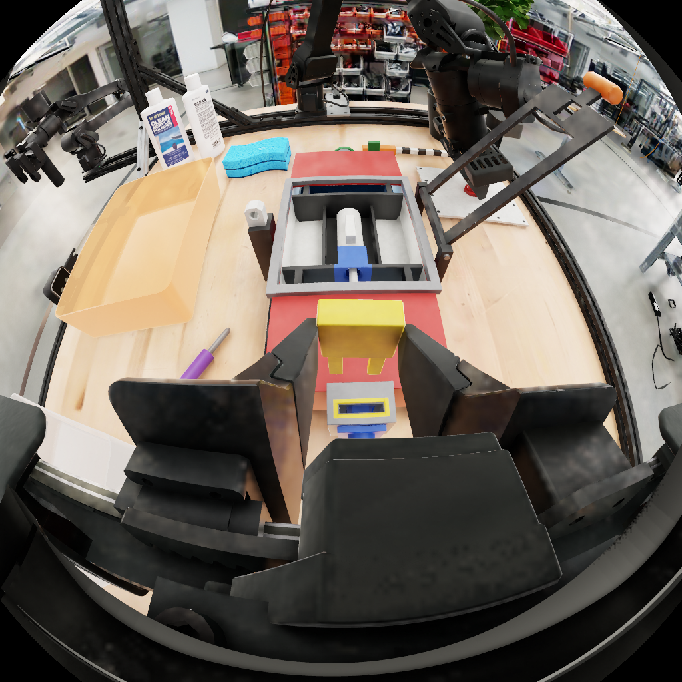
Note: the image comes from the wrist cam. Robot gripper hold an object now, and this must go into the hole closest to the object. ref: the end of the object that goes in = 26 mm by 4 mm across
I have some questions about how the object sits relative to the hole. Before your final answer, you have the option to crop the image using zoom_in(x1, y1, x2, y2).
zoom_in(270, 290, 430, 450)
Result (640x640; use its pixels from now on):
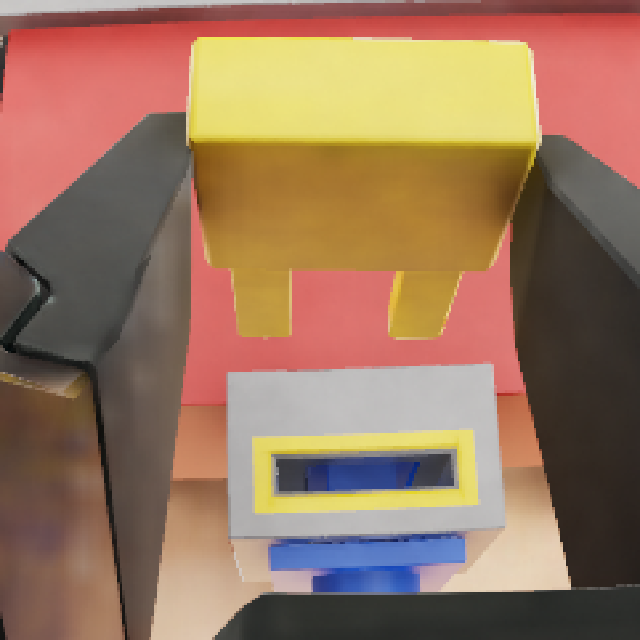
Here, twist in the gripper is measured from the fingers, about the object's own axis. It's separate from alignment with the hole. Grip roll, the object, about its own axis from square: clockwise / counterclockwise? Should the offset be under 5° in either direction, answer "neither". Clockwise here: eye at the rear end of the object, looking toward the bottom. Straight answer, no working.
neither
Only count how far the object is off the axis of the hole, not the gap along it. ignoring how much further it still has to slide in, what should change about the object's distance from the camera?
make it closer
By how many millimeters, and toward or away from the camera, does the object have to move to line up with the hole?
10.6 mm toward the camera.
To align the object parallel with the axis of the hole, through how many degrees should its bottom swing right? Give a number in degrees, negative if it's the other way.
0
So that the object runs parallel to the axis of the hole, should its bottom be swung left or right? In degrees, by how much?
0°
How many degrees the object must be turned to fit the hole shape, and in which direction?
2° counterclockwise
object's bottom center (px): (338, 333)
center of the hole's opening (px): (365, 471)
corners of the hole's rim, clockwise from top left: (271, 453), (457, 446), (460, 488), (272, 495)
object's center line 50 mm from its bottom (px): (358, 148)
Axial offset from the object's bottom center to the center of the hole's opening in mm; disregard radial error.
Unclear when looking along the axis: about 20 to 39 mm. A side view would help.
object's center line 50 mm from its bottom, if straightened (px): (353, 146)
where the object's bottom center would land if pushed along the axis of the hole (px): (333, 399)
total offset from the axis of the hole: 12.5 mm
